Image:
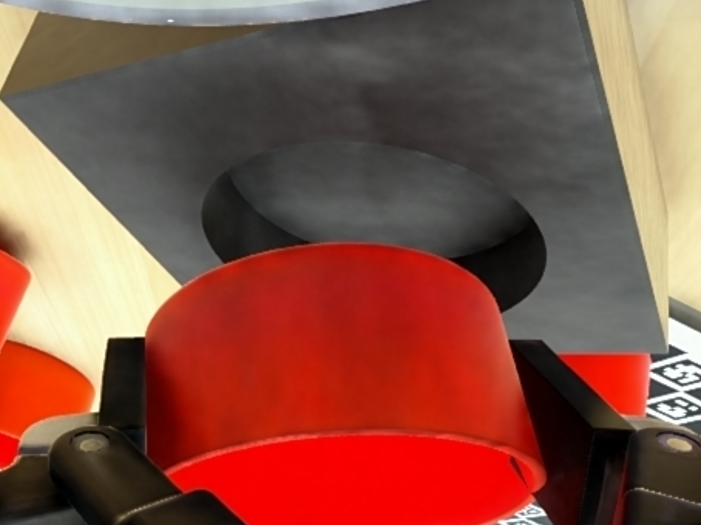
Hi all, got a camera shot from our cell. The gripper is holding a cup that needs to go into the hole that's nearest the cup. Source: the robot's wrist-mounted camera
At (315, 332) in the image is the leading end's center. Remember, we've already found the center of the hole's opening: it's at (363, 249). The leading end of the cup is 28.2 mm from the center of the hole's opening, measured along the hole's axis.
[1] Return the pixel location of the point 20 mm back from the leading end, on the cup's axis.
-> (325, 424)
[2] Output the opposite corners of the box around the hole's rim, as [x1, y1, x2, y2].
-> [201, 141, 546, 330]
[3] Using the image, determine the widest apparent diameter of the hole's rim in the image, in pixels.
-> 348
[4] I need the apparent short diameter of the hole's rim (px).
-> 182
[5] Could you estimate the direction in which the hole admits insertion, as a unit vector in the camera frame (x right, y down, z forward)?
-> [0.27, -0.85, 0.46]
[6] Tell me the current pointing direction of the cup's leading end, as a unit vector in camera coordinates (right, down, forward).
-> [-0.01, -0.85, 0.53]
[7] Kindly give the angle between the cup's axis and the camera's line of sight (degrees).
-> 62.5
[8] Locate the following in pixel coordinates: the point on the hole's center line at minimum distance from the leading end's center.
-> (342, 359)
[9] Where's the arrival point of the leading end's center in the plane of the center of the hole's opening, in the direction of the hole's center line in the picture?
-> (339, 219)
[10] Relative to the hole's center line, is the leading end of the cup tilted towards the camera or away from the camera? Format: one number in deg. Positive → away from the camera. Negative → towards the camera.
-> 2.5
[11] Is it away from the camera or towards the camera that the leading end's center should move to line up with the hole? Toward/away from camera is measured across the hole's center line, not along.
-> away
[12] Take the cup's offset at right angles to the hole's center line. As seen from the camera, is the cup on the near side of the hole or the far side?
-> near
